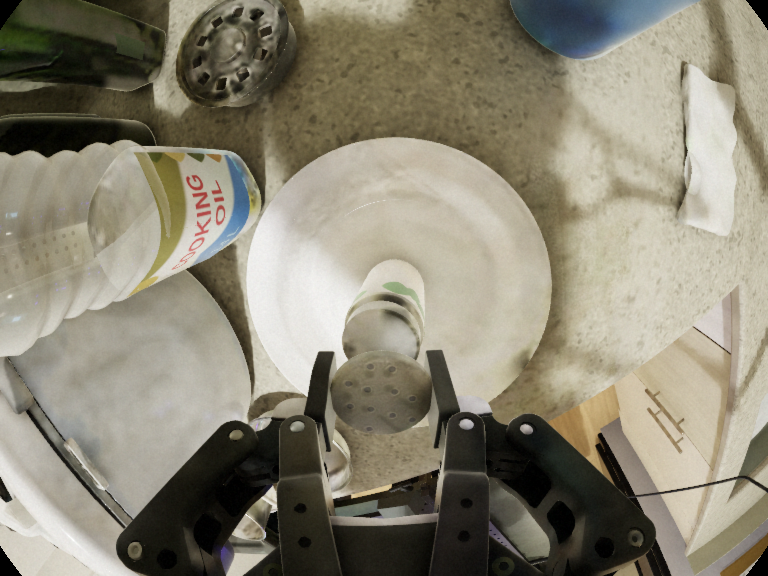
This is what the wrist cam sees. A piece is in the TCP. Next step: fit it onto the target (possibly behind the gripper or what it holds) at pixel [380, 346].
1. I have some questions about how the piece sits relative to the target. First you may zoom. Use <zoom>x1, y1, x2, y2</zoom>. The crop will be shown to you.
<zoom>270, 240, 470, 440</zoom>
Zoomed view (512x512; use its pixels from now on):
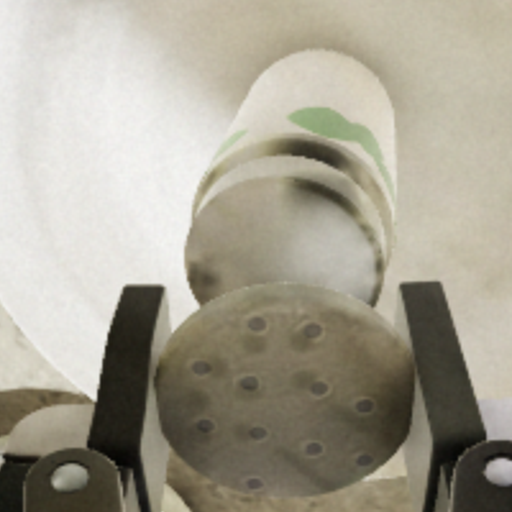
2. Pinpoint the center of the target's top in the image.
[282, 271]
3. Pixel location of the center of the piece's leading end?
[285, 389]
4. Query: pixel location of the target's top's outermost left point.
[182, 249]
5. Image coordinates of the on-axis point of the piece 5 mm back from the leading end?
[286, 410]
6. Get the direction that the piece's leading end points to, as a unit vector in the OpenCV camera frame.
[-0.01, -0.34, 0.94]
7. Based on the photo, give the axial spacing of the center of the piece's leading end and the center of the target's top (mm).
44 mm
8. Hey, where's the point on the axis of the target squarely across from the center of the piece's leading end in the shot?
[247, 410]
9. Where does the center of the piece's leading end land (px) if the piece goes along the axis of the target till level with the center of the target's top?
[311, 252]
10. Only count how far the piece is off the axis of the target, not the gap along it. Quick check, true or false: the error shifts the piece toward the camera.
True
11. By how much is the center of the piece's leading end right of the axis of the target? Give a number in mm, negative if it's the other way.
5
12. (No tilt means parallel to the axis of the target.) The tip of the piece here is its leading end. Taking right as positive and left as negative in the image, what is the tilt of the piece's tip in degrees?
-7°
